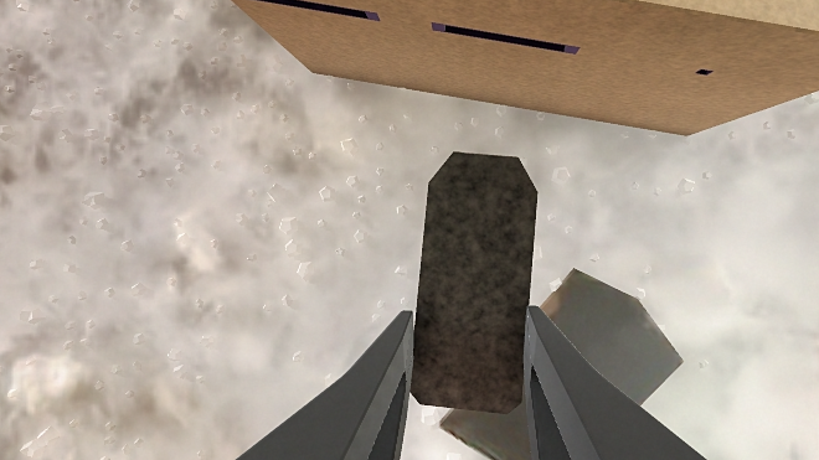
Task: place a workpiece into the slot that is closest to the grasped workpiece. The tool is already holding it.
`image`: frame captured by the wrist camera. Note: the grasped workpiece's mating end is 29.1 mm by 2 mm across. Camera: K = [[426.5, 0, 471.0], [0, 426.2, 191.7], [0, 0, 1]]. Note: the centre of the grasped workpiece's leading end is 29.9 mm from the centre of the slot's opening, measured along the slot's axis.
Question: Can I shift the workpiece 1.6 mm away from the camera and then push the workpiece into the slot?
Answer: Not yet. Tilt the workpiece's back end 5° left and 14° toward the camera, pivoting on its leading end. Turn it 2° clockwise, as seen from its back end. Then make that move, and push it straight in.
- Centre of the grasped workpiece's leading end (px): (485, 154)
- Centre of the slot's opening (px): (505, 38)
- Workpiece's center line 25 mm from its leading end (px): (477, 251)
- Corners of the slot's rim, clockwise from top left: (443, 24), (567, 45), (563, 51), (444, 31)
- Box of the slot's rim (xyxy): [443, 24, 567, 51]
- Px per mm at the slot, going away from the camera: 1.6
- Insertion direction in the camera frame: [0.17, -0.99, 0.05]
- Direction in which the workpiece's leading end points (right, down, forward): [0.08, -0.98, -0.19]
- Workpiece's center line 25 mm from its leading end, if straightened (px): (468, 255)
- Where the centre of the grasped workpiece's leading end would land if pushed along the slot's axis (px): (505, 36)
